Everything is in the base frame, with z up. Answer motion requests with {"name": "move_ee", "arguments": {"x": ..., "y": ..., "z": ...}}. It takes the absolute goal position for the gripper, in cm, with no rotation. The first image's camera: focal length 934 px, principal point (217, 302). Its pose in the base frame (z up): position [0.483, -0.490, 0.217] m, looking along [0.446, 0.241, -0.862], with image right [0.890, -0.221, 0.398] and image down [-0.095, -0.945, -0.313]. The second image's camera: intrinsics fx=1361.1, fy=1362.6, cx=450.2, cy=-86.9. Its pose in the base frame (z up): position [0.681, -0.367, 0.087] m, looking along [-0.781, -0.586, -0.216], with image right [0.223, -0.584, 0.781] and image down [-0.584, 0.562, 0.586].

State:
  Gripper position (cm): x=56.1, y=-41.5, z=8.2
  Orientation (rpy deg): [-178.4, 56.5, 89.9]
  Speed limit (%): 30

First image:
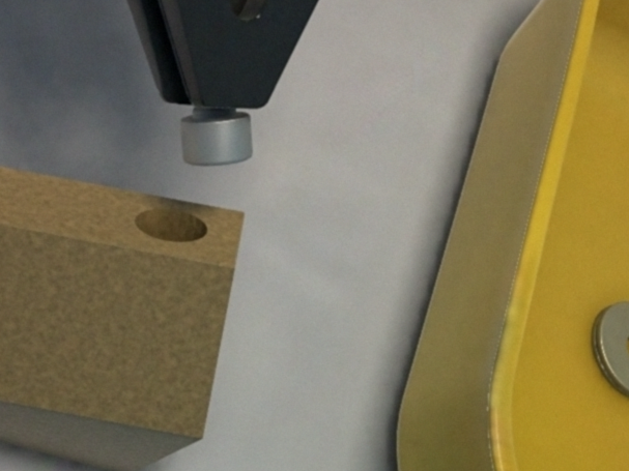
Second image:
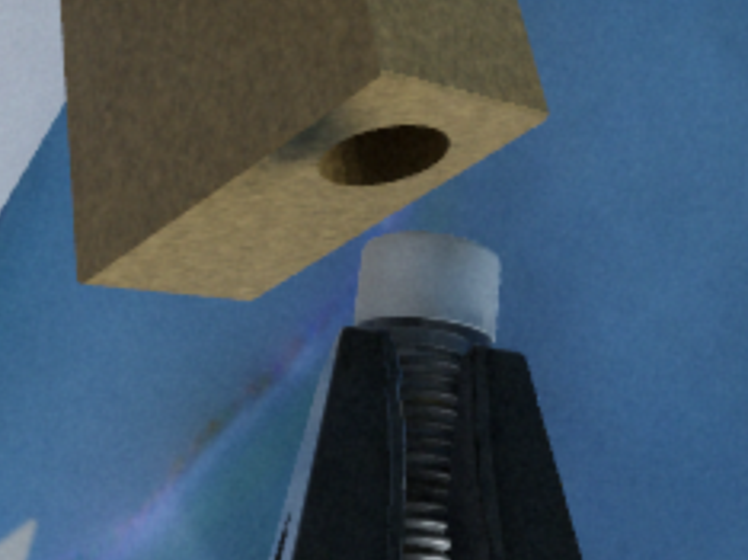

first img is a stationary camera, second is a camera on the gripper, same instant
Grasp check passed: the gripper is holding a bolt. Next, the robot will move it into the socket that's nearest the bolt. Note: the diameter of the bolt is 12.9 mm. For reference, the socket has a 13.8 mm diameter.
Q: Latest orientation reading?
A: [-178.4, 56.5, 89.9]
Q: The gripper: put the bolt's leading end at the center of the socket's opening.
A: {"name": "move_ee", "arguments": {"x": 55.4, "y": -42.3, "z": 7.1}}
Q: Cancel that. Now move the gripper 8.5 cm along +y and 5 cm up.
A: {"name": "move_ee", "arguments": {"x": 56.1, "y": -33.0, "z": 13.2}}
